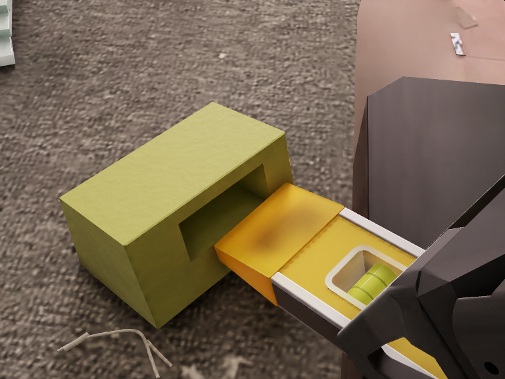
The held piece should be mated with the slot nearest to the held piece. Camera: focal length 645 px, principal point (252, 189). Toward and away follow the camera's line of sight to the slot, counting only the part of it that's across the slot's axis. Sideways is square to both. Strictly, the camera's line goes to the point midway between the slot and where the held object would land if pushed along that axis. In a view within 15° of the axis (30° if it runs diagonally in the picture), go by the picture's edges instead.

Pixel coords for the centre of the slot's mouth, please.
(227, 211)
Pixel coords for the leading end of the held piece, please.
(252, 219)
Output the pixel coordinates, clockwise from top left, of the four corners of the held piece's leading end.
(212, 245), (285, 181), (289, 196), (218, 259)
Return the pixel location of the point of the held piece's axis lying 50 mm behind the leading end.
(357, 284)
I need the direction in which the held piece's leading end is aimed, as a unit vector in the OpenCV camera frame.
[-0.69, -0.40, 0.60]
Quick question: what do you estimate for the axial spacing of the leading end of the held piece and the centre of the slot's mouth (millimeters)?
1 mm
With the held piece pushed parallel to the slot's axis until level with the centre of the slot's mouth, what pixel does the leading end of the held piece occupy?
(251, 219)
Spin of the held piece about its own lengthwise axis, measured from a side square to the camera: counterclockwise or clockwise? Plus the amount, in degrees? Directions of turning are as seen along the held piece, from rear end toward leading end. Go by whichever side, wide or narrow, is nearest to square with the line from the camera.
Clockwise, 27°
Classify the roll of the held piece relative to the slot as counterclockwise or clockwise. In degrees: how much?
Counterclockwise, 5°
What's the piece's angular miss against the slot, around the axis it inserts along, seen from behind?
5 degrees counterclockwise
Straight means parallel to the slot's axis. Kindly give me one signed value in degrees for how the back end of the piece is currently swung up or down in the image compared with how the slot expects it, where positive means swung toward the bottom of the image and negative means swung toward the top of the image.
+2°
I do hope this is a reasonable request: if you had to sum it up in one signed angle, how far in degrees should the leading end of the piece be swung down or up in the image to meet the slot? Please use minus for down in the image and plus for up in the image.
-2°
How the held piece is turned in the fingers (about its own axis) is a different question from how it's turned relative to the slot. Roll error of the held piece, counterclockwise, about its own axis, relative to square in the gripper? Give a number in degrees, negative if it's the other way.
6
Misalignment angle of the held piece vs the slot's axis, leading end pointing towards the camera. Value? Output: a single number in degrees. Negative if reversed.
3
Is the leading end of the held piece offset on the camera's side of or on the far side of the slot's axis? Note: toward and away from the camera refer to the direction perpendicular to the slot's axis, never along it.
Far side
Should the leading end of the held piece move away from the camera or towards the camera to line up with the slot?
Towards
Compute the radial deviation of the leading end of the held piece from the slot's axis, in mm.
14 mm
